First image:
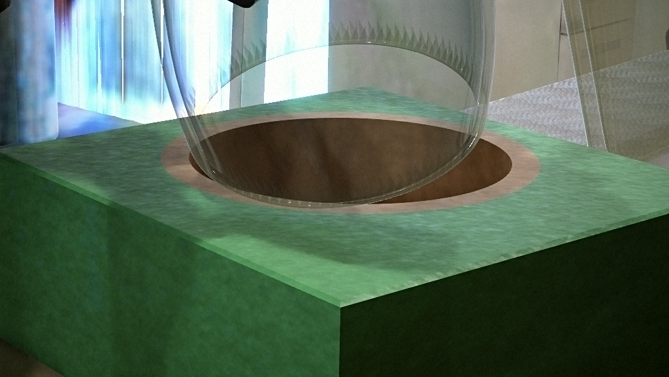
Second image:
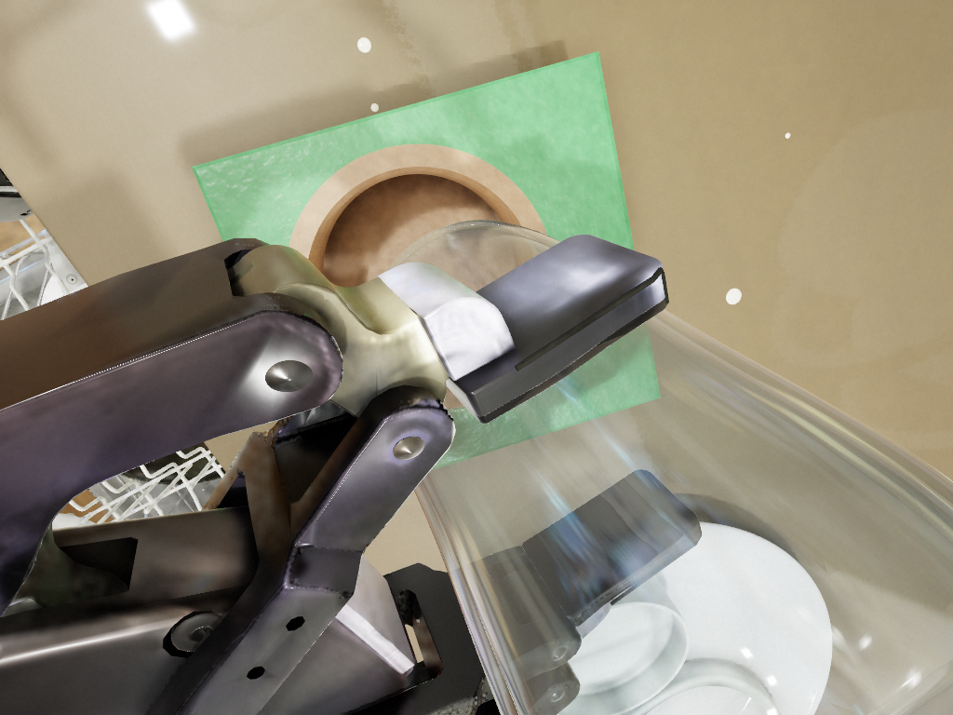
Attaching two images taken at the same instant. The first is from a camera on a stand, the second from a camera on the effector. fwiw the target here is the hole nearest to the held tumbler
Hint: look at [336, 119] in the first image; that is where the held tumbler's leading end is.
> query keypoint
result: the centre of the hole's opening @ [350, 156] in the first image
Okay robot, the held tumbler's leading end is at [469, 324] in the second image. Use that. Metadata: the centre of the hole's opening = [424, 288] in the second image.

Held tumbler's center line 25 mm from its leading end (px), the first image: [325, 16]
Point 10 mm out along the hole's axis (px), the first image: [351, 112]
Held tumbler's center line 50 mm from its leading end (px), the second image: [552, 422]
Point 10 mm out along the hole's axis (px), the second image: [425, 293]
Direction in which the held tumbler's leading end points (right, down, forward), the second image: [-0.38, -0.48, 0.79]
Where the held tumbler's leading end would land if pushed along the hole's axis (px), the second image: [464, 316]
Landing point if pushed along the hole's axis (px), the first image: [335, 175]
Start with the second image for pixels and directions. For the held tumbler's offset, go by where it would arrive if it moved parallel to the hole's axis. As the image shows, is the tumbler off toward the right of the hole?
Yes
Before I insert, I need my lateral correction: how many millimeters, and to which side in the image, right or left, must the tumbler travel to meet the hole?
12 mm, left
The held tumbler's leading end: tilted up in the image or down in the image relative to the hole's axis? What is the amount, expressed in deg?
Up, 14.1°
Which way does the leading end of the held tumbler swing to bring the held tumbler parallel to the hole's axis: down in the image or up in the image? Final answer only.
Down
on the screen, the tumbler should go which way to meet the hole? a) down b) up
b
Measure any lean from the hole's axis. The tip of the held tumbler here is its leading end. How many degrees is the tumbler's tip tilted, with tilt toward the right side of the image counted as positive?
-15.1°
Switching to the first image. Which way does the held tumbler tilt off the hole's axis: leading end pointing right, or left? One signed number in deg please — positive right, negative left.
+6.3
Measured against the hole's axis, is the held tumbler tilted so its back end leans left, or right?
Left
